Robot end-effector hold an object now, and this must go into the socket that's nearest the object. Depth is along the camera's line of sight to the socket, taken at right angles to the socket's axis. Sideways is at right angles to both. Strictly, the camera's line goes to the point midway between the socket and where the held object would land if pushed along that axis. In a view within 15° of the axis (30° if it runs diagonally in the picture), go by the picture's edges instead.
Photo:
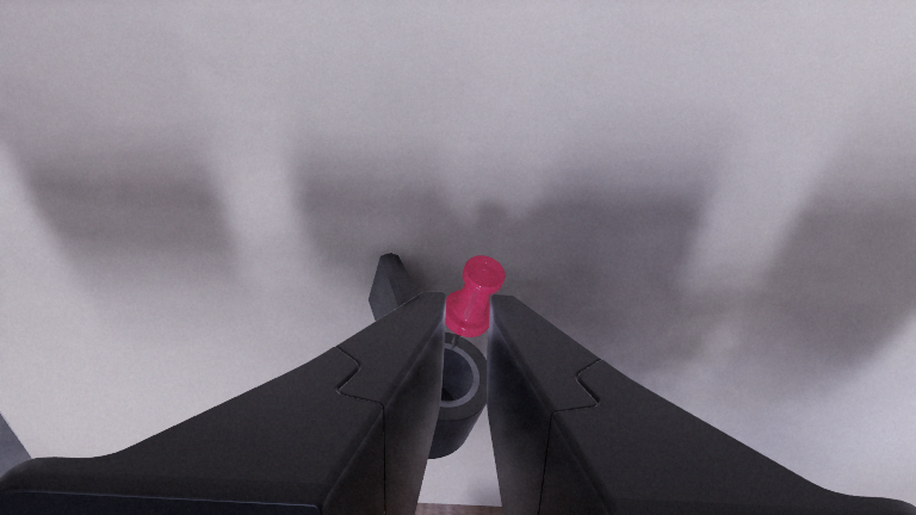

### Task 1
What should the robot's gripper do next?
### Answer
Move the object 0.0045 m away from the viewer. Then guide it straight in.
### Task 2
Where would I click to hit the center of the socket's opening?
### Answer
(443, 373)
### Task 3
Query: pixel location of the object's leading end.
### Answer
(451, 350)
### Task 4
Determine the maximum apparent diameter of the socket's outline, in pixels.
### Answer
61 px
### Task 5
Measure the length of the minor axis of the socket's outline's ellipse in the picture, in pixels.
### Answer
51 px
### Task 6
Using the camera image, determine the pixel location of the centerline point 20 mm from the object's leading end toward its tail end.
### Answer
(480, 283)
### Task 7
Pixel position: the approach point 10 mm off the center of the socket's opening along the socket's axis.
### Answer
(456, 347)
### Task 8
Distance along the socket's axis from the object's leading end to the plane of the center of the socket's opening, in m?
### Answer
0.0148 m
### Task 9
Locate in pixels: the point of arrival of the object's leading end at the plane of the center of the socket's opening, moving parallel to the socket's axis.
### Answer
(433, 390)
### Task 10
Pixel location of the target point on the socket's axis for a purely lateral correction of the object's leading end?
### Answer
(462, 333)
